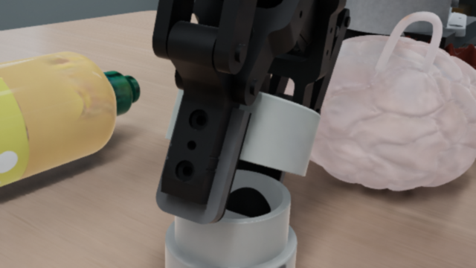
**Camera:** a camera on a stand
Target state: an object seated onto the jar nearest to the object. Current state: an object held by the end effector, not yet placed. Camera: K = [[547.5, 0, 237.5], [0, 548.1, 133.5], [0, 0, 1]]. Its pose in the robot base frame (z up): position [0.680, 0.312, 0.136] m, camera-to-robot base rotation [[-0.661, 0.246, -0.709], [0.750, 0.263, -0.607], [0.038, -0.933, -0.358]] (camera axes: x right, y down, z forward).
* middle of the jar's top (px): (232, 193)
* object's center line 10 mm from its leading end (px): (242, 131)
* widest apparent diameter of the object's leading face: 145 px
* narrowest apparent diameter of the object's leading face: 1 px
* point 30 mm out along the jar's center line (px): (235, 118)
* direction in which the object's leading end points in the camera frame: [-0.26, 0.96, -0.03]
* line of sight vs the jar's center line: 63°
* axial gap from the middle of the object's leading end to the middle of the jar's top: 15 mm
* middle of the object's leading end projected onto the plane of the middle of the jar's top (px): (233, 192)
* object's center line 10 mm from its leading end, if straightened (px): (235, 132)
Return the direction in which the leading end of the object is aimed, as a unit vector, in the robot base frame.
[0.43, 0.08, -0.90]
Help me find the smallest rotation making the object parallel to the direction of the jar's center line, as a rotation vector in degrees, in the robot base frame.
[-5, 26, 0]
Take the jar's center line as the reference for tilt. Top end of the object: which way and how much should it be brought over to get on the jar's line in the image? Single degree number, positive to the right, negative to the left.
-13°
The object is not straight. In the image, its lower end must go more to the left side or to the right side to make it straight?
right
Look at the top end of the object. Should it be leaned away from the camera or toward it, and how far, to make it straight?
Toward the camera, 23 degrees
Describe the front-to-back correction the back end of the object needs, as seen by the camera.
Leaning toward the camera
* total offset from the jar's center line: 0 mm
